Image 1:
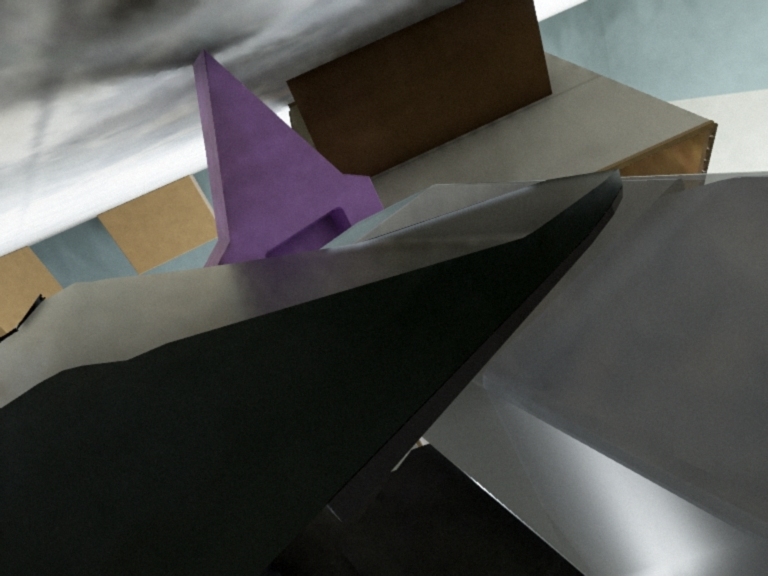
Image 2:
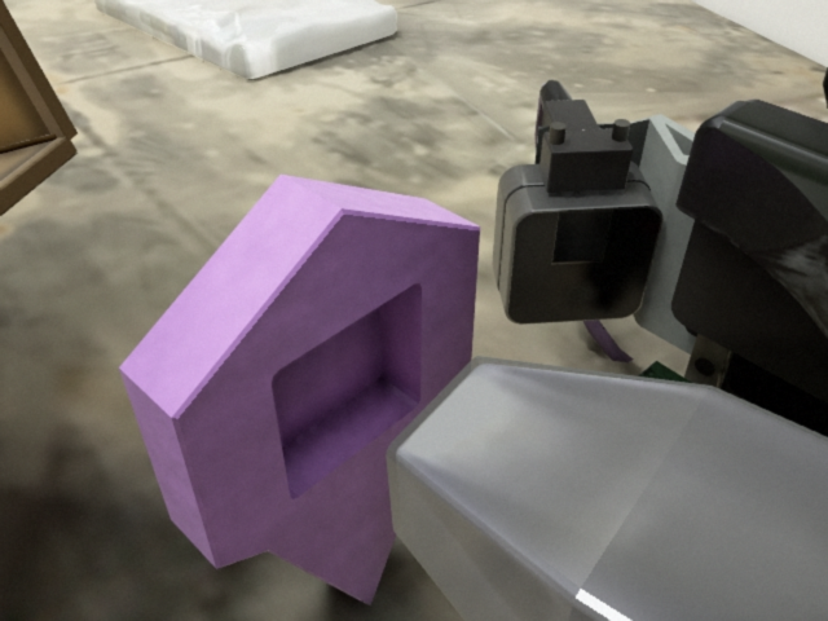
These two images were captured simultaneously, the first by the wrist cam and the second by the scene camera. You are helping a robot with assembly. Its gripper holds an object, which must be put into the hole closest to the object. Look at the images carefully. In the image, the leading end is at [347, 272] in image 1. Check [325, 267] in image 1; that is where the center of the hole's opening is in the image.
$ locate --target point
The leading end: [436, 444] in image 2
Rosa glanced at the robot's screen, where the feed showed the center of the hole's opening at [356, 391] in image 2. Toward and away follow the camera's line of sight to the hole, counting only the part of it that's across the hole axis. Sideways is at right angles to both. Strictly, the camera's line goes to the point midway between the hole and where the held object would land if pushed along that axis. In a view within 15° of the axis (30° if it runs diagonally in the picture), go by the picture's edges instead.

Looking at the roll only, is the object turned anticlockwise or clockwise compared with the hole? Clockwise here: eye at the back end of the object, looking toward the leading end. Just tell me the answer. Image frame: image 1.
Anticlockwise
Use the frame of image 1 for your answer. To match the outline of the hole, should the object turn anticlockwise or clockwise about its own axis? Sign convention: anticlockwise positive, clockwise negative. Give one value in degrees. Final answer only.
-3
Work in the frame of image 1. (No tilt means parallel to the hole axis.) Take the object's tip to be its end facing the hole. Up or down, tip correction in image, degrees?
Down 5°
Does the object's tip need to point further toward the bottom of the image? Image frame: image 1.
Yes
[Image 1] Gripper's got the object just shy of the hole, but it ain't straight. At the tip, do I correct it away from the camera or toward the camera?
Toward
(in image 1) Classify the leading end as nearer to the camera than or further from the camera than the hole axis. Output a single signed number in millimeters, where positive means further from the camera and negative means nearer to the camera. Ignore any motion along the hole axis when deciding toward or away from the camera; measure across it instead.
-1.9
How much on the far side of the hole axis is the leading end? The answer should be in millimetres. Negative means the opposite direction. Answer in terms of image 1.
-1.9
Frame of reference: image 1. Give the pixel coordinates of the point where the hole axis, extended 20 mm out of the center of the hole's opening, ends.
[349, 271]
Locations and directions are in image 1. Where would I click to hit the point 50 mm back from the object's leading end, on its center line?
[422, 300]
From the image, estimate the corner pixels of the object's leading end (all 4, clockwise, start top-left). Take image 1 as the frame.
[295, 265], [360, 219], [392, 279], [335, 325]
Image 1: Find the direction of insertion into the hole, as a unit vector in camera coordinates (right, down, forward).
[-0.59, -0.12, 0.80]
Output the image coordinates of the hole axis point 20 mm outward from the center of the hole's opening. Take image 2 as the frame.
[422, 441]
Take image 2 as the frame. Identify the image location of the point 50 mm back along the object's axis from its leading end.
[666, 578]
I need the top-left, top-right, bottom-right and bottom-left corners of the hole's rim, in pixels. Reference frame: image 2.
[269, 375], [421, 279], [420, 404], [291, 502]
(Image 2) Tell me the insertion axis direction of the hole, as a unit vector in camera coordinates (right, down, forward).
[-0.72, -0.45, 0.53]
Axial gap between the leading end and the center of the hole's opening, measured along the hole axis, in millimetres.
22.2 mm
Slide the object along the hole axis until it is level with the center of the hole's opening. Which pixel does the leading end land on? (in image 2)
[362, 389]
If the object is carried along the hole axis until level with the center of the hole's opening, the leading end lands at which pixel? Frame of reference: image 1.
[321, 268]
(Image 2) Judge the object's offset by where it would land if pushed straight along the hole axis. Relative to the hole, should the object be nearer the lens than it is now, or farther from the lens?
Nearer
